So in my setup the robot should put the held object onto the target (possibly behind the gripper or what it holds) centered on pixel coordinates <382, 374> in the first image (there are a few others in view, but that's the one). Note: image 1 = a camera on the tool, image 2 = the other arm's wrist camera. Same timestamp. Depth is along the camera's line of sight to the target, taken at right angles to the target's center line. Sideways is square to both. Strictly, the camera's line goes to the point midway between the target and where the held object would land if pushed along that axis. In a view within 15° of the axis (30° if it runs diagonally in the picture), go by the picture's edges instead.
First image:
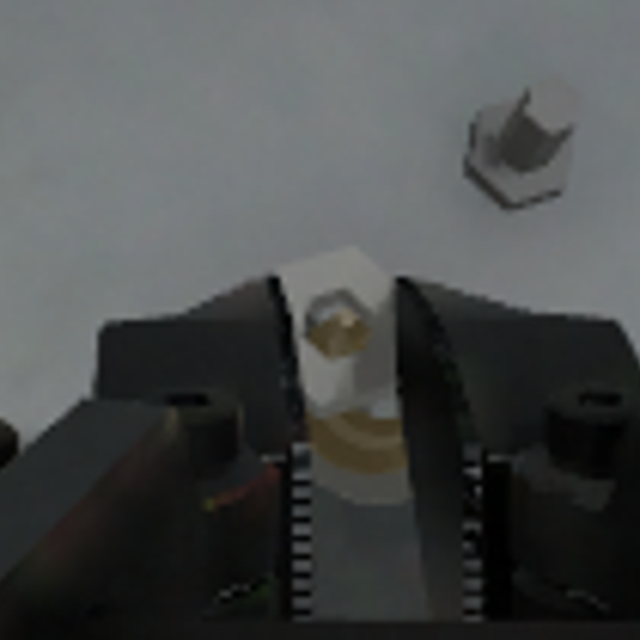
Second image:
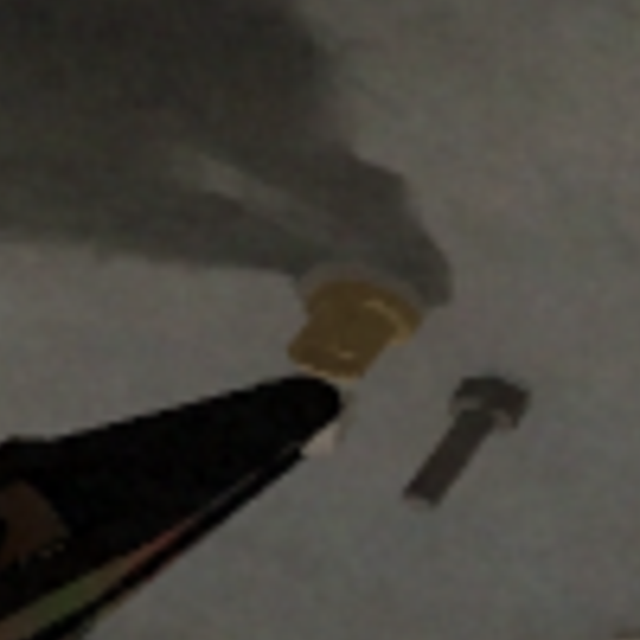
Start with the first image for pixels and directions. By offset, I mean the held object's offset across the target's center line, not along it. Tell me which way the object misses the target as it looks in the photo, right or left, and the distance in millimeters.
Left, 4.7 millimeters
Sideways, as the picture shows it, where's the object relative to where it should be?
Too far left
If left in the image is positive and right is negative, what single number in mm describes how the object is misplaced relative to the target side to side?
+4.7 mm
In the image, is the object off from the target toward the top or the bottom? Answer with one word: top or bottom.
top
